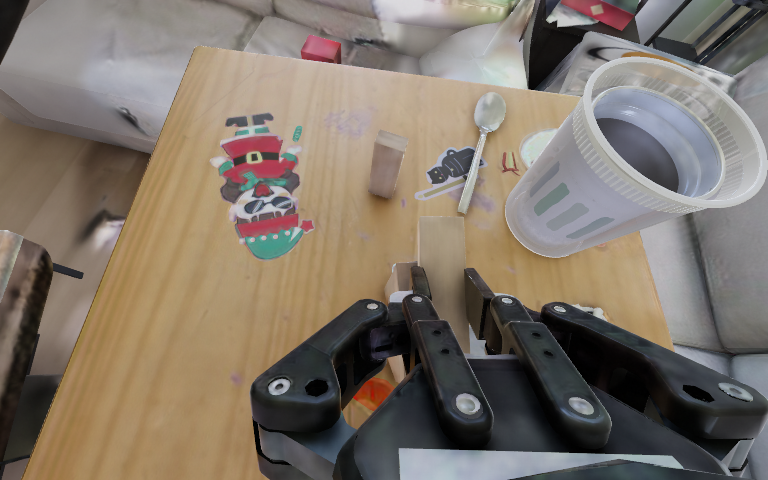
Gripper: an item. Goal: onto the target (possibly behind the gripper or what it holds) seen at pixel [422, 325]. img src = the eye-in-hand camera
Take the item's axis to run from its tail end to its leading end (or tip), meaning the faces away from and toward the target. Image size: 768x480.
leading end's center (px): (439, 286)
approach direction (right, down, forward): [-0.11, 0.37, 0.92]
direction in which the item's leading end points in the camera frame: [0.01, 0.26, 0.96]
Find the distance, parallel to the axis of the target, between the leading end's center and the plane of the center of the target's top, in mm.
Hard to tell from nearly end-on: about 0 to 12 mm. A side view would help.
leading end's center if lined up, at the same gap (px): (425, 323)
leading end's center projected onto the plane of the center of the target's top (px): (435, 289)
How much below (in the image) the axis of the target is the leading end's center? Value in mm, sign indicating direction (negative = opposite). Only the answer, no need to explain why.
-20.8
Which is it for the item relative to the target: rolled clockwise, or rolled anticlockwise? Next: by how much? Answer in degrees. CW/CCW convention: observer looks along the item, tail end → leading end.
clockwise, 4 deg
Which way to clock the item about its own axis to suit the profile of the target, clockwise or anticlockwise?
anticlockwise
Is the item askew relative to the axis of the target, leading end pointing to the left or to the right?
right
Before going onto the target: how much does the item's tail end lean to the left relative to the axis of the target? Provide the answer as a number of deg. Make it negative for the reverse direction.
7
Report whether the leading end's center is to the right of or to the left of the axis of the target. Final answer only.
right
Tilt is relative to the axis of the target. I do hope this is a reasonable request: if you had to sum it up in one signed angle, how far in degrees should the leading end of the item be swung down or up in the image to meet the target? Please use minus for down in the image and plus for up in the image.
-7°
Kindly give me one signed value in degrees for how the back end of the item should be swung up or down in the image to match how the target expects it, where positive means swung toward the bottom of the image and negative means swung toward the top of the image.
-7°
